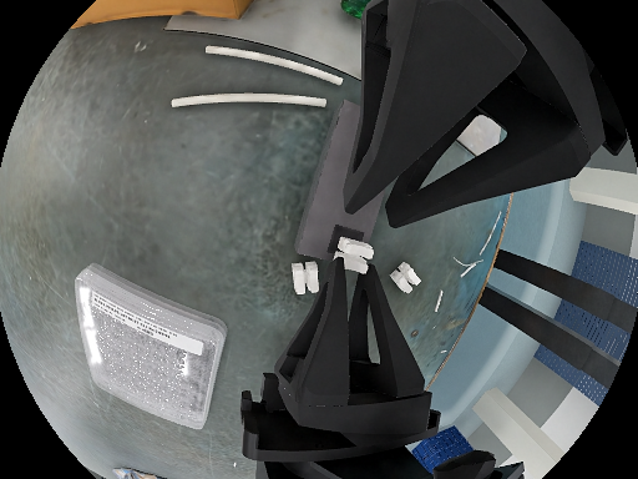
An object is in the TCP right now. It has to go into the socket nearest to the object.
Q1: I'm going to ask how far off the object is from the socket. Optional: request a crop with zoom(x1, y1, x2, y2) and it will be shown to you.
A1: zoom(280, 160, 410, 290)
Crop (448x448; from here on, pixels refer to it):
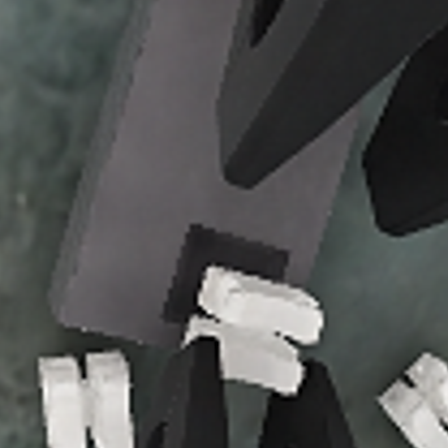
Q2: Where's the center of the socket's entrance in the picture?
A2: (227, 285)
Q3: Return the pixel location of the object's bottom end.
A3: (241, 320)
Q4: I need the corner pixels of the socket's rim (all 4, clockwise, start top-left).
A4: (190, 222), (291, 252), (261, 343), (160, 319)
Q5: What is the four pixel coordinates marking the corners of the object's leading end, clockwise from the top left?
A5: (208, 264), (301, 289), (271, 372), (179, 351)
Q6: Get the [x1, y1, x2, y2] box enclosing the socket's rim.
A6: [160, 222, 291, 343]
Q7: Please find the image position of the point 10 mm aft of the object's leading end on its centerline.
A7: (259, 337)
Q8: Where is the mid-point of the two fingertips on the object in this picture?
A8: (248, 357)
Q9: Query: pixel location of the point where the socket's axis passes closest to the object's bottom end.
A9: (231, 288)
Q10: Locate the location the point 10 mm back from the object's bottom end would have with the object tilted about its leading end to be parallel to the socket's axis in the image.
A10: (260, 336)
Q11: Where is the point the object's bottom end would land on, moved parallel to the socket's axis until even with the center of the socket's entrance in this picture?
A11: (236, 316)
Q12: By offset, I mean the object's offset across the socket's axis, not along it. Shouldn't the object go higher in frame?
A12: Yes
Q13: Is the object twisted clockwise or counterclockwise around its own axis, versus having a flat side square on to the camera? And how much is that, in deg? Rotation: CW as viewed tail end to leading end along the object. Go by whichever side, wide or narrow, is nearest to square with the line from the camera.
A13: 27° counterclockwise
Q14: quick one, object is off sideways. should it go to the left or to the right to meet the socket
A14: to the left
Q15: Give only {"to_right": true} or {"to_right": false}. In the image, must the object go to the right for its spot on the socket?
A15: {"to_right": false}
